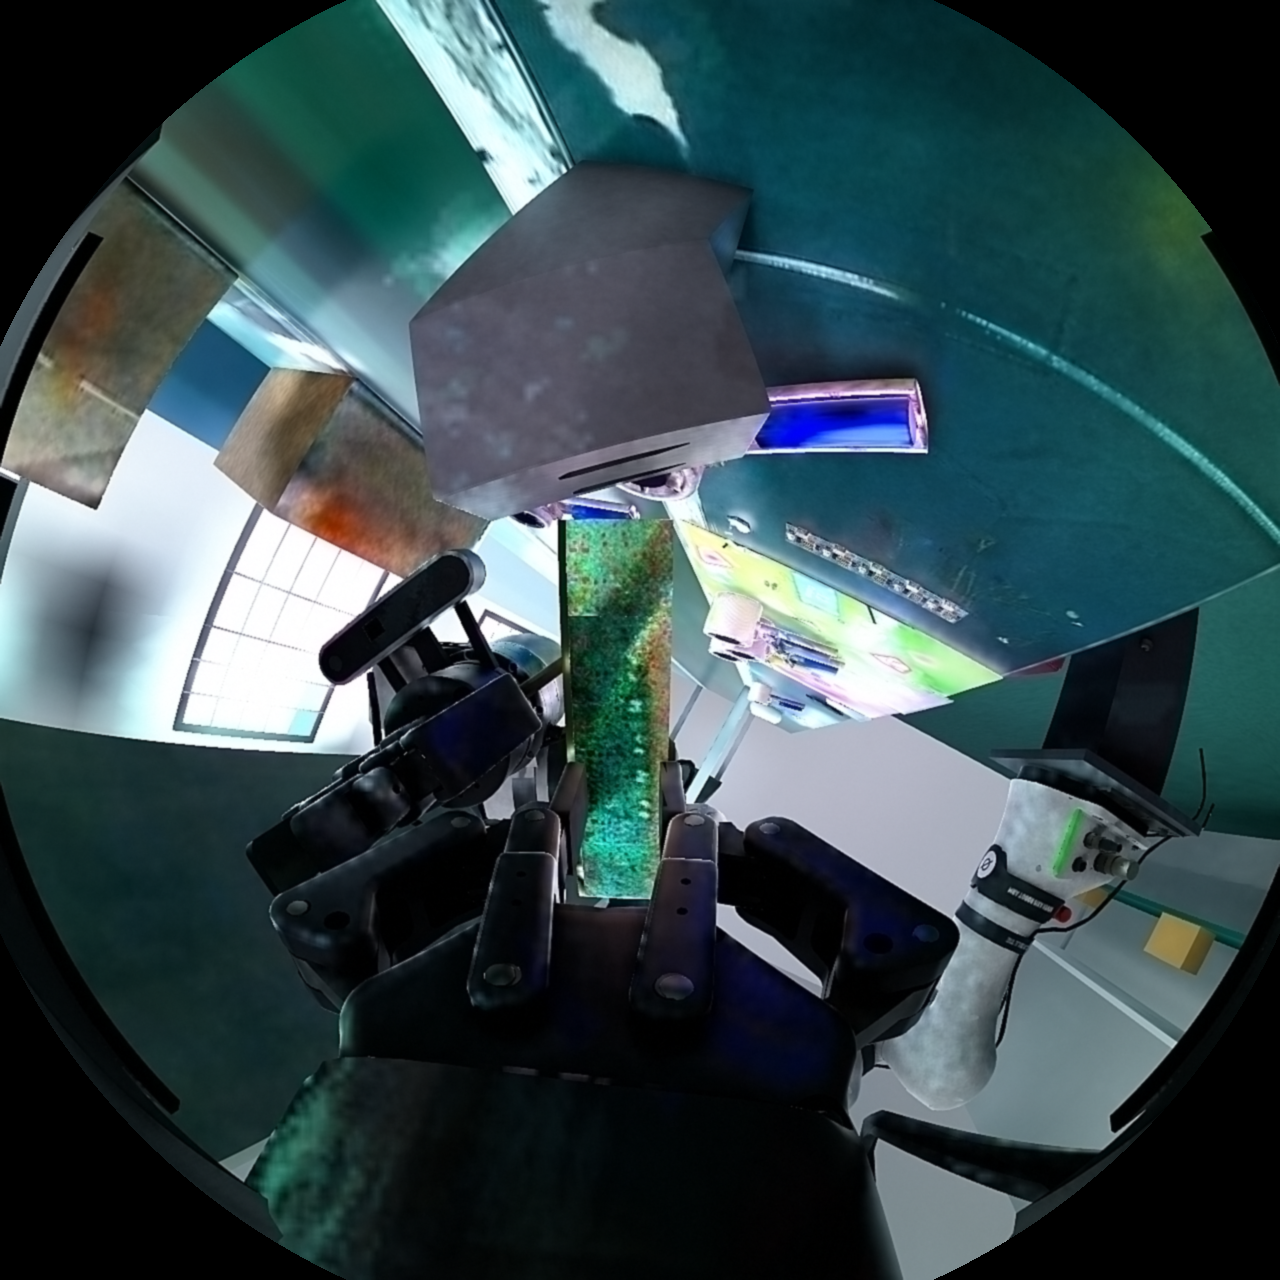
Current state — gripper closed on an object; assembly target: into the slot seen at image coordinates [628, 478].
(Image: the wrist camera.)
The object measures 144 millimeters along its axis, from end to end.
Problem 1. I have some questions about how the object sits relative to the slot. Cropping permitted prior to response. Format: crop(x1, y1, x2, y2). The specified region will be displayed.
crop(370, 370, 920, 920)
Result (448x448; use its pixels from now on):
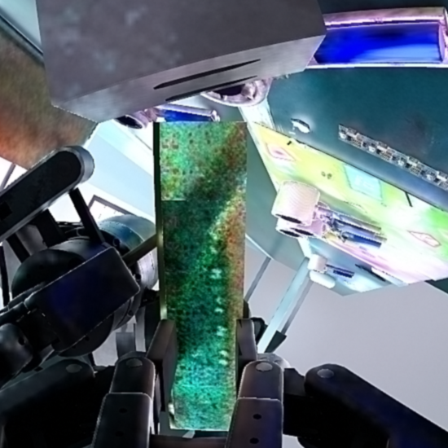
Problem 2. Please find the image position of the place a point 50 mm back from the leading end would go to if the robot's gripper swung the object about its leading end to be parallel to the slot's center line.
(233, 257)
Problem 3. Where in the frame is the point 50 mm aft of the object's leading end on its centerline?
(200, 254)
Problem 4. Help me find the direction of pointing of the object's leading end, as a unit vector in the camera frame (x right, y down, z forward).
[0.00, -0.96, -0.28]
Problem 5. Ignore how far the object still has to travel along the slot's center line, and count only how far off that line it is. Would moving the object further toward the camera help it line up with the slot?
No
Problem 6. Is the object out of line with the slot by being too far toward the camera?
Yes
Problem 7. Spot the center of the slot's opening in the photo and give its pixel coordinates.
(210, 88)
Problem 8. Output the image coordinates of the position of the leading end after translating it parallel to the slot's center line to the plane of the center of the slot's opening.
(191, 91)
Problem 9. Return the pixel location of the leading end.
(199, 121)
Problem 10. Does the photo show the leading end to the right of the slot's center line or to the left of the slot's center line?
left
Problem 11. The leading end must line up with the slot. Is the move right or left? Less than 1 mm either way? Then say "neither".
right
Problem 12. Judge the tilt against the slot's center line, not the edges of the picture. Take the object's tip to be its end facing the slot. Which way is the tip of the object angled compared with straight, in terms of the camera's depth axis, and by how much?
Toward the camera, 10.9°
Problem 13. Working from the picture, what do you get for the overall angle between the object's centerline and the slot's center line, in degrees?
17.7 degrees
